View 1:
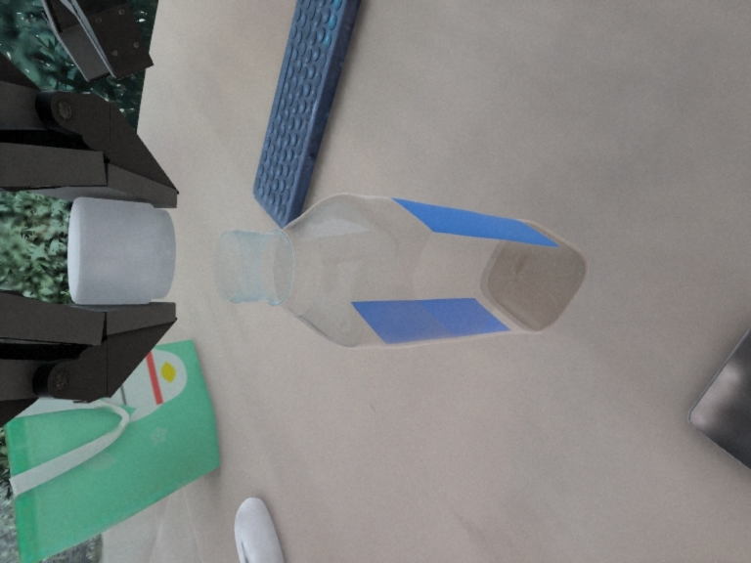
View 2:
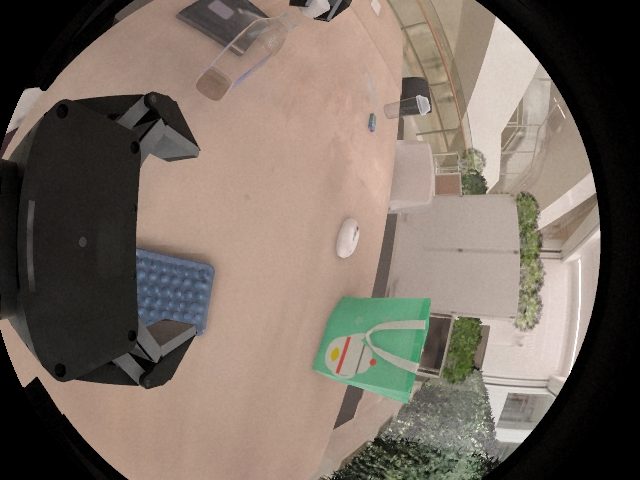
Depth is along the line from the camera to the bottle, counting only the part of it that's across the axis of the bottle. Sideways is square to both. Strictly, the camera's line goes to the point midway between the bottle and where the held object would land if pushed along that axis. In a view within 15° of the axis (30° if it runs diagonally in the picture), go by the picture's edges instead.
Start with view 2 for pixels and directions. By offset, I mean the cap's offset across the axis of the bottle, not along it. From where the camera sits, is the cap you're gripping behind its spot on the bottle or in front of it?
In front

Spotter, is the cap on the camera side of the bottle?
Yes

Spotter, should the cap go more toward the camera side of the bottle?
No

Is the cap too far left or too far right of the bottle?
left

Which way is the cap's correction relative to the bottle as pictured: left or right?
Right
